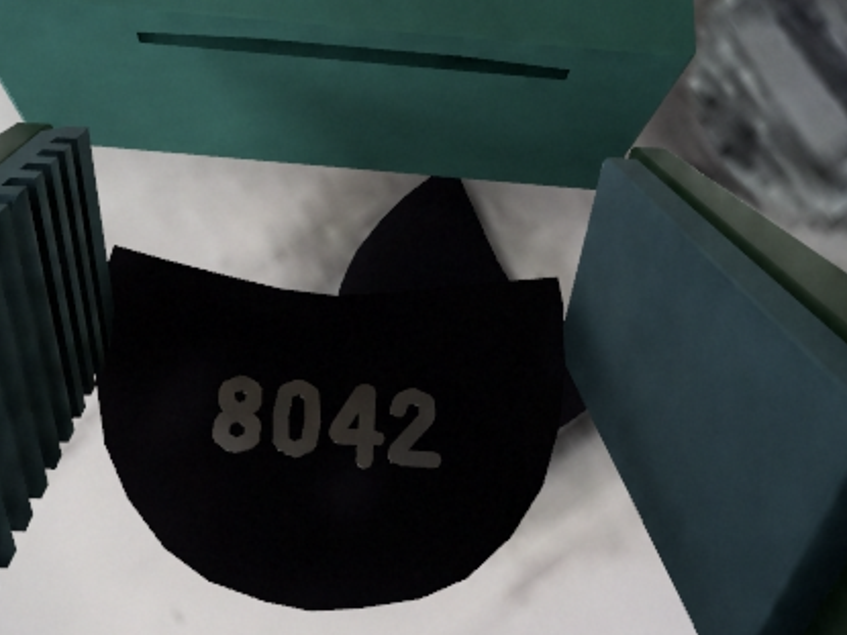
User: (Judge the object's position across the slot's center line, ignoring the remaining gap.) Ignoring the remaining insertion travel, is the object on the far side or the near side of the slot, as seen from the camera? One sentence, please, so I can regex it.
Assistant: It is on the far side.
